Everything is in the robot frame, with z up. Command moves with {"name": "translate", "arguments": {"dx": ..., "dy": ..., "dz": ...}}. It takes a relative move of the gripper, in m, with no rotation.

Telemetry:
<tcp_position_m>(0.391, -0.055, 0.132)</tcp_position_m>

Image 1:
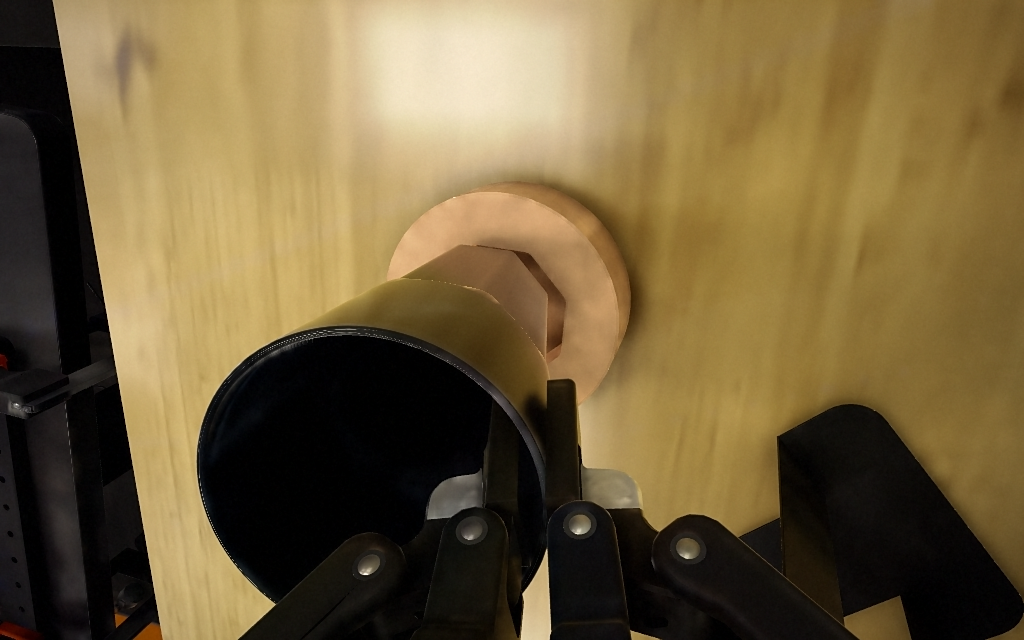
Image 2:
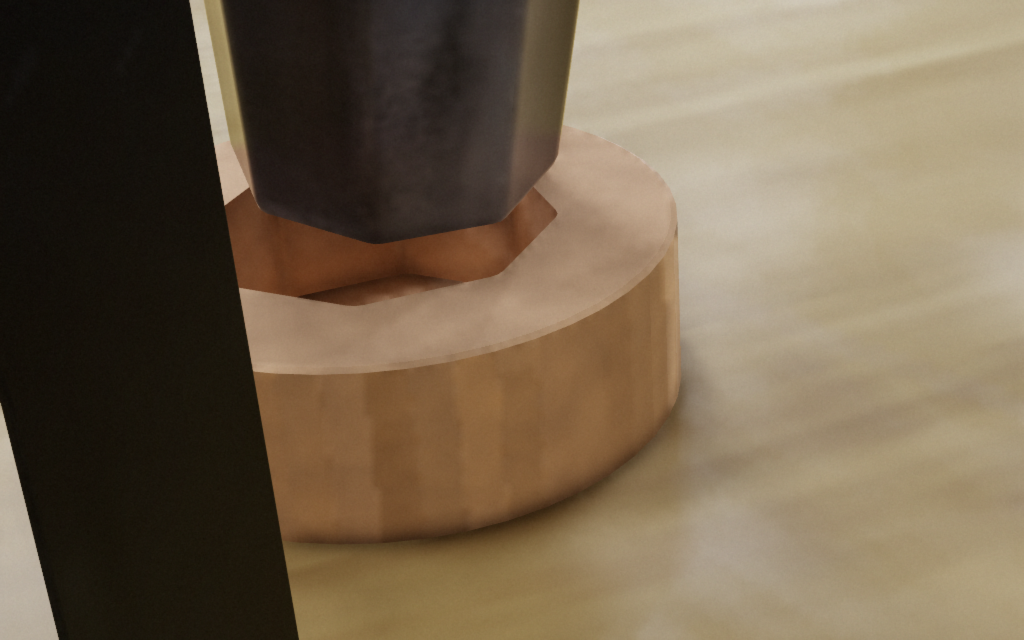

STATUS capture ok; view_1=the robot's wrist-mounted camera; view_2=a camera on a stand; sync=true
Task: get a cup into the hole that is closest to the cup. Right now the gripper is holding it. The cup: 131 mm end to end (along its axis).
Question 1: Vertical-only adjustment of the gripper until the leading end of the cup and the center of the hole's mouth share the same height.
{"name": "translate", "arguments": {"dx": 0.000, "dy": 0.000, "dz": -0.009}}
